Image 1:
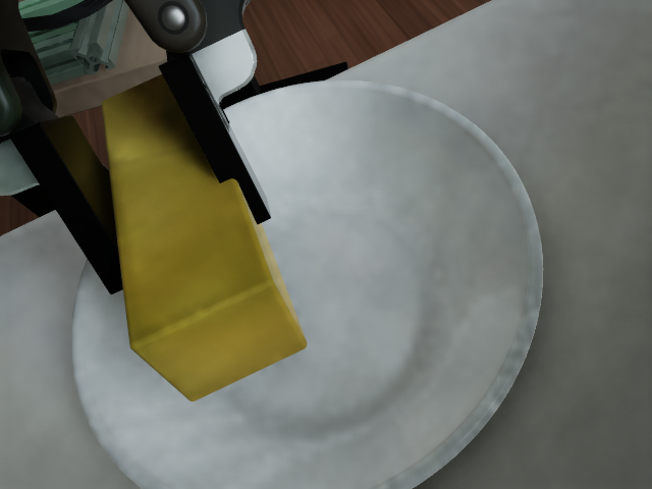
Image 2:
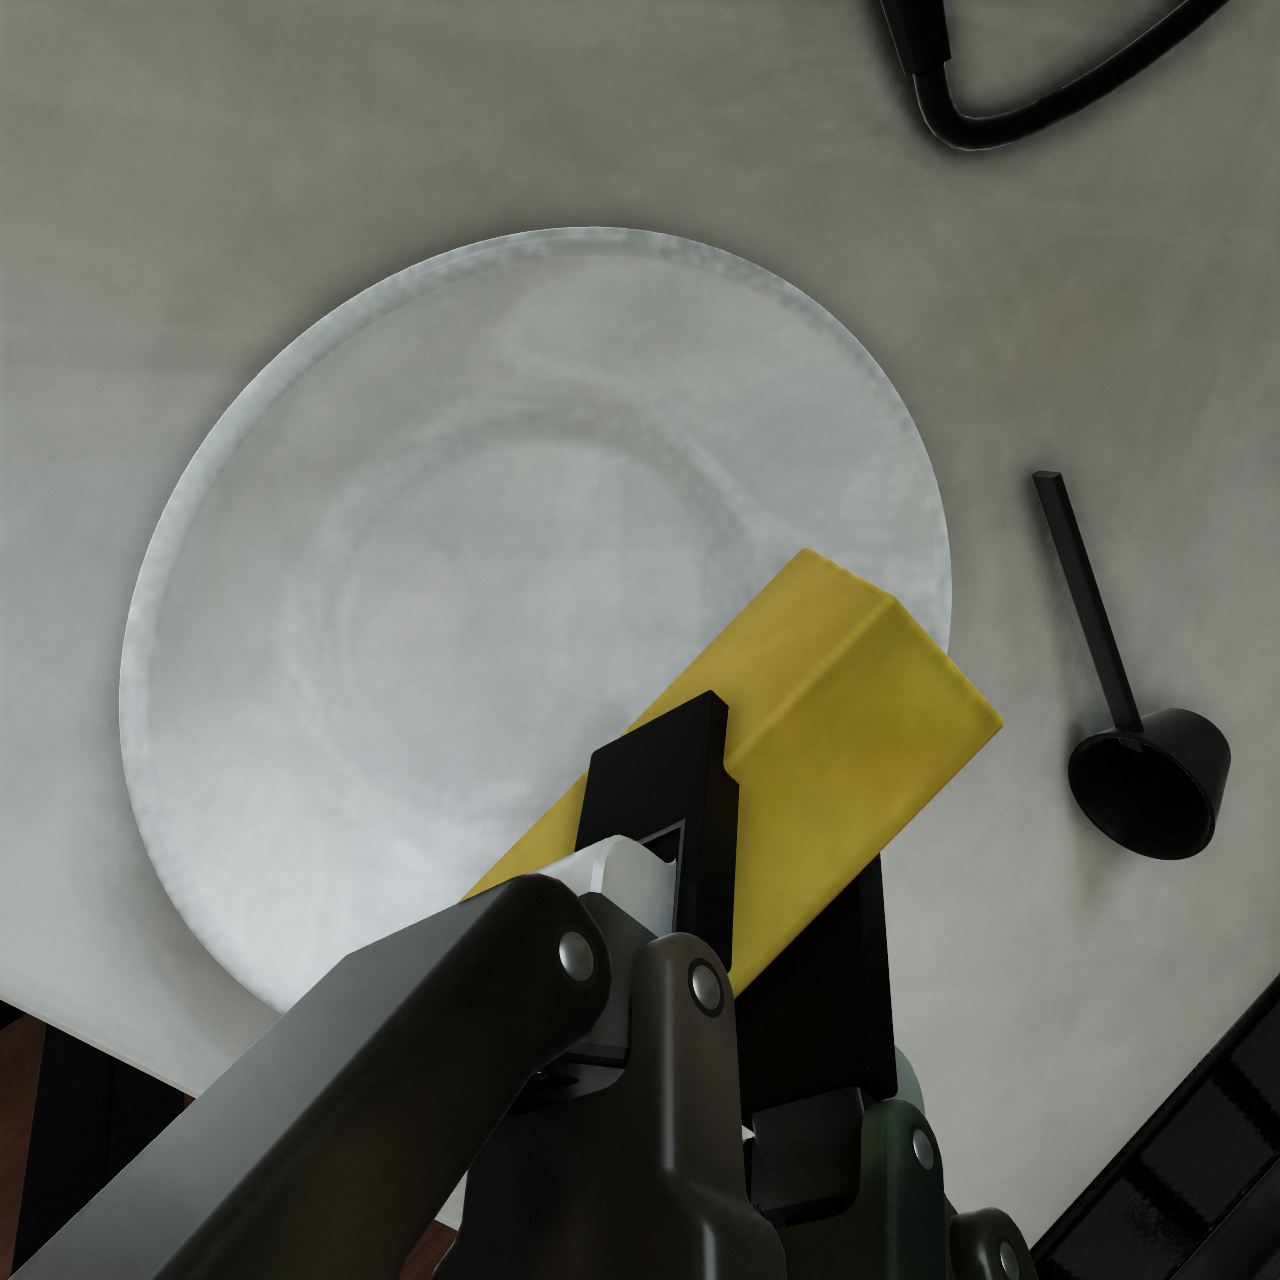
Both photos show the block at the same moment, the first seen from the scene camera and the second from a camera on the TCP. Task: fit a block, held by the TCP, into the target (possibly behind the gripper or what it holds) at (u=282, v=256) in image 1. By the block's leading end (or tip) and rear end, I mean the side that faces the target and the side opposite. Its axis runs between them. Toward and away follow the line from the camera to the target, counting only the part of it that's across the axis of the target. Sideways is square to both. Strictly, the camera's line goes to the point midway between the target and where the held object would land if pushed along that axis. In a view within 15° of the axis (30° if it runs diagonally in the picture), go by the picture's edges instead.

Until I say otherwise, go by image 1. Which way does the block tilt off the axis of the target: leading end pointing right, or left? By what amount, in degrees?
3° left

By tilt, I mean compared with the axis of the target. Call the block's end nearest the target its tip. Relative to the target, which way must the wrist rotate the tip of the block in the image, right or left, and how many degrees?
Right, 3 degrees

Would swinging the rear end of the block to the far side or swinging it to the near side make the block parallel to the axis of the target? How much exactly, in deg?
3° to the near side

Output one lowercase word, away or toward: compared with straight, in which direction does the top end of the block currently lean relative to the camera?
away

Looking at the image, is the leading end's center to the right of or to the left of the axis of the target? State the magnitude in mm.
12.5 mm left

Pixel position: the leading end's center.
(212, 242)

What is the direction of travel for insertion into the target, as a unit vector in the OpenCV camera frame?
[0.27, 0.51, 0.81]

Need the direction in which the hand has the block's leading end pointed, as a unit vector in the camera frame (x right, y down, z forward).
[0.25, 0.58, 0.78]

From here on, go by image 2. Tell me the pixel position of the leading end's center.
(667, 799)

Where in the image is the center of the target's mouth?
(600, 691)

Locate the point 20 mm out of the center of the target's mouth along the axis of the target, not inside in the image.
(650, 742)

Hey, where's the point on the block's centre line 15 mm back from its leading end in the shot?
(702, 849)

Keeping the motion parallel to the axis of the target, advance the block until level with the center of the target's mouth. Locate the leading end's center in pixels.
(636, 765)

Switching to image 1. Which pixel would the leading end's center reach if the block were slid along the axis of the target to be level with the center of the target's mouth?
(232, 265)
